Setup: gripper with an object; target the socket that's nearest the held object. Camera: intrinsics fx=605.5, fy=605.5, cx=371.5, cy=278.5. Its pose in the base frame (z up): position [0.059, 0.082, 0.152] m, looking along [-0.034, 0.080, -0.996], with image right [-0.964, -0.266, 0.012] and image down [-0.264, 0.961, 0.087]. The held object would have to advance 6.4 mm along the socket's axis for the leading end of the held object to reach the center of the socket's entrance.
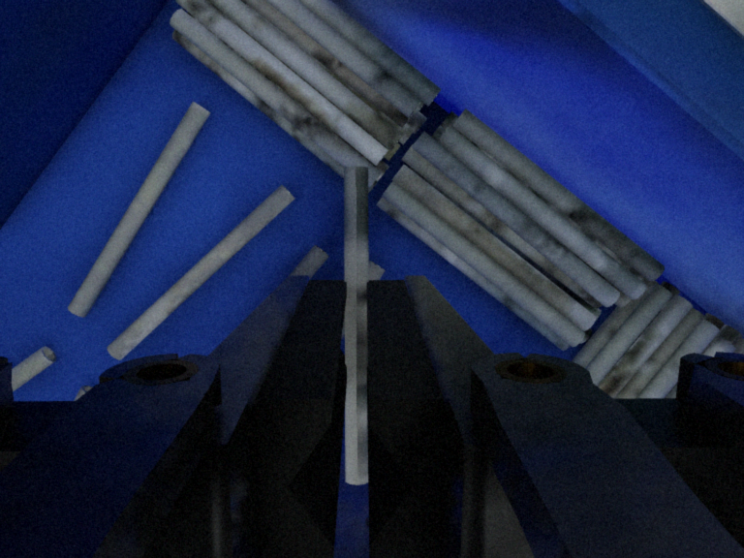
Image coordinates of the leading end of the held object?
(357, 480)

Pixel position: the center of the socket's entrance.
(383, 520)

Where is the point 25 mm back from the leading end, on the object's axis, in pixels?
(356, 355)

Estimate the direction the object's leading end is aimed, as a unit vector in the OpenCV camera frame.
[0.01, 1.00, 0.03]

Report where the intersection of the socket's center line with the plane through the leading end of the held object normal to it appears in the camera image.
(382, 489)

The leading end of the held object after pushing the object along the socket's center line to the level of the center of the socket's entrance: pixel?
(358, 511)

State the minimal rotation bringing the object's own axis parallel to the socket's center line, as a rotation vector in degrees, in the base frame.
[-3, -1, 1]

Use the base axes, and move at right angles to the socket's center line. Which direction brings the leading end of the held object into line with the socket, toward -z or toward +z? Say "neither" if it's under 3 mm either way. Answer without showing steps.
+z

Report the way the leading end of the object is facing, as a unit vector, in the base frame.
[-0.27, 0.96, 0.06]

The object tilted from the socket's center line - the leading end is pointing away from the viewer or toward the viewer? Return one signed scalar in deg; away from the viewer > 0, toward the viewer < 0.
-4

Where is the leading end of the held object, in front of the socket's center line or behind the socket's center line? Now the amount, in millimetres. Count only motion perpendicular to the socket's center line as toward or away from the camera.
4.4 mm behind

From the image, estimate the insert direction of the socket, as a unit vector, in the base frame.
[-0.30, 0.96, 0.00]

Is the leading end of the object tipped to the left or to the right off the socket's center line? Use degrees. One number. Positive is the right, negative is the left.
-1

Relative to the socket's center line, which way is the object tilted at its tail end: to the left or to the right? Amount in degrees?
1 deg right
